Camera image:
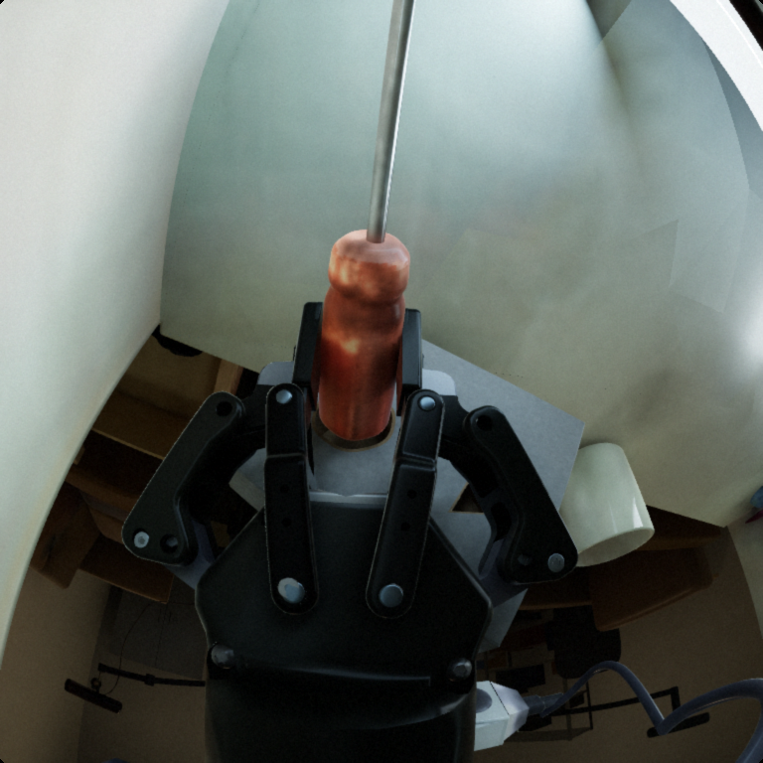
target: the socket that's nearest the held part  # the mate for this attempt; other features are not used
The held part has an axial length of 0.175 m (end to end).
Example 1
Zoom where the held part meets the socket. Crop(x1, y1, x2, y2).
crop(220, 140, 560, 480)
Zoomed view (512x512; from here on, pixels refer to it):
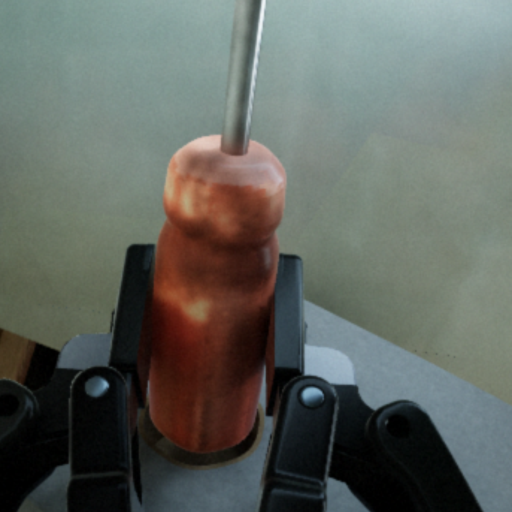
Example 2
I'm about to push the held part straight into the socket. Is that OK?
Yes. It's lined up and straight, so guide it straight in.
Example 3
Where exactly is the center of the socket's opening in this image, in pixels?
(202, 418)
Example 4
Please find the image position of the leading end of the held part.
(202, 416)
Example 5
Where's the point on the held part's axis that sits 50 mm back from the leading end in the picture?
(215, 288)
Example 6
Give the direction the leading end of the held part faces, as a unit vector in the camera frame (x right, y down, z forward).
[-0.11, 0.70, 0.70]
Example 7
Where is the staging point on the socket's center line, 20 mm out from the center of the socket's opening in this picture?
(205, 373)
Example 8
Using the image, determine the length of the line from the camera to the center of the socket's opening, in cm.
17.4 cm
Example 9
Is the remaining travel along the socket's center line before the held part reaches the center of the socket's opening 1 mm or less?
Yes
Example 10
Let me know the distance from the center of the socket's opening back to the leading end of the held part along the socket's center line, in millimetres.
1 mm
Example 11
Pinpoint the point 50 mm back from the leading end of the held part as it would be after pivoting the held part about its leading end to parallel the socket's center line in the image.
(213, 285)
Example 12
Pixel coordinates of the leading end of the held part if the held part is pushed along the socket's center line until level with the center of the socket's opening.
(202, 417)
